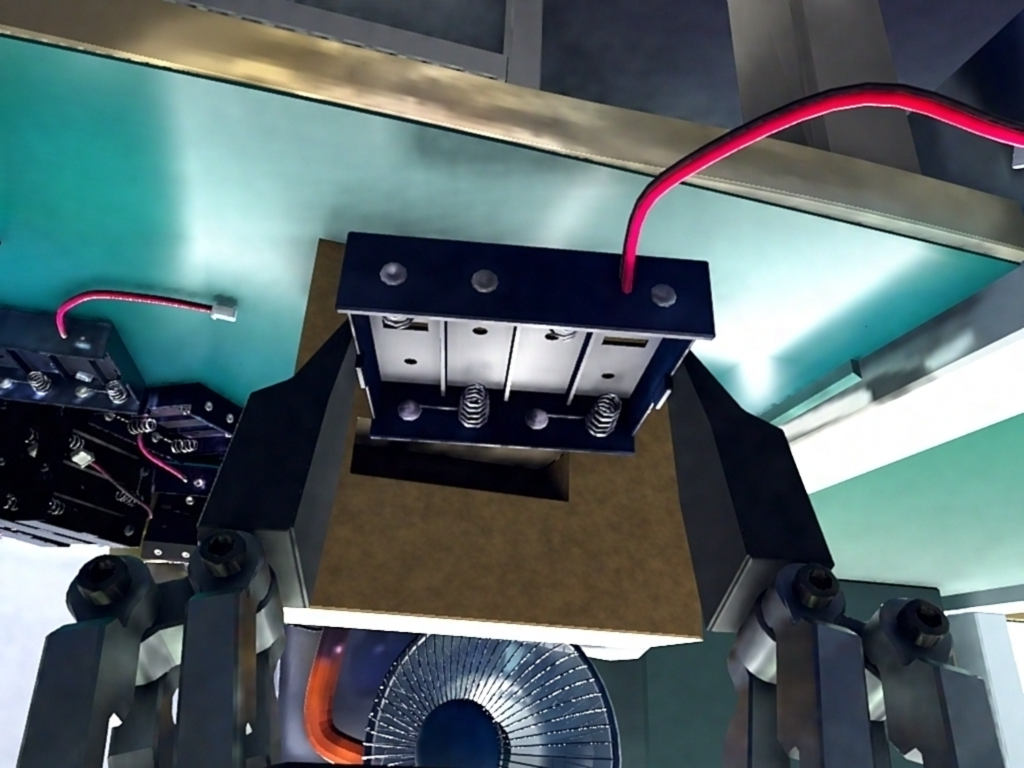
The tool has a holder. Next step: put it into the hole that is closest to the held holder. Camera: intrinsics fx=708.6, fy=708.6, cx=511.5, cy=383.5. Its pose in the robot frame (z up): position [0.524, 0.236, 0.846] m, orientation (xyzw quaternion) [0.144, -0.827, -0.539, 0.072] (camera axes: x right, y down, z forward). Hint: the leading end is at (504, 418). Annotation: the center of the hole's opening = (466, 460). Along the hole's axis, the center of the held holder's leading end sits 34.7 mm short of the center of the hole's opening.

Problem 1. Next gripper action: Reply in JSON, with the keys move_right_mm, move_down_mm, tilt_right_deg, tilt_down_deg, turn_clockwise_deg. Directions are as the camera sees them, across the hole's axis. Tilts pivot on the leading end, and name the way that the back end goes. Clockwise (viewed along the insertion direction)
{"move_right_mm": -0.3, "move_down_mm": 0.5, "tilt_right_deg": 14, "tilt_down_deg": 2, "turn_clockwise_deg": 0}

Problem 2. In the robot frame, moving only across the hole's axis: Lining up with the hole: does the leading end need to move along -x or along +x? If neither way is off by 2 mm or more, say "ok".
ok

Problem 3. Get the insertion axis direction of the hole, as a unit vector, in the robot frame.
[0.00, 1.00, 0.00]

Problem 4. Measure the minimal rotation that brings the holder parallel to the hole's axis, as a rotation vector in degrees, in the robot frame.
[-2, 0, -14]
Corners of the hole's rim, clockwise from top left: (357, 416), (569, 449), (569, 502), (349, 473)
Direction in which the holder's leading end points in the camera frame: [-0.08, 0.43, 0.90]
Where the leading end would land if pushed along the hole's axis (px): (467, 459)
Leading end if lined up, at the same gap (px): (503, 419)
